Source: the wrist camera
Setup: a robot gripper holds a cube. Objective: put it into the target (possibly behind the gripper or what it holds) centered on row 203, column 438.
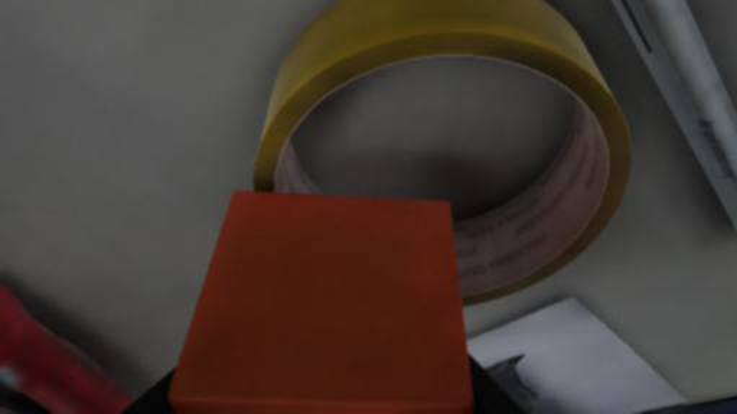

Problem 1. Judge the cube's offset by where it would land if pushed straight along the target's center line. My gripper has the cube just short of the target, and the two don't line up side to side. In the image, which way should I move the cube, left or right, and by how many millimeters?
Right, 24.8 mm
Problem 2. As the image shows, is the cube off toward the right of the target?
No
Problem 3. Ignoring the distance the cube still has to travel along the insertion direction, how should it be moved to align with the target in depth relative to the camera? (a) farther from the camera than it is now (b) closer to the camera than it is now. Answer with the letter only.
b
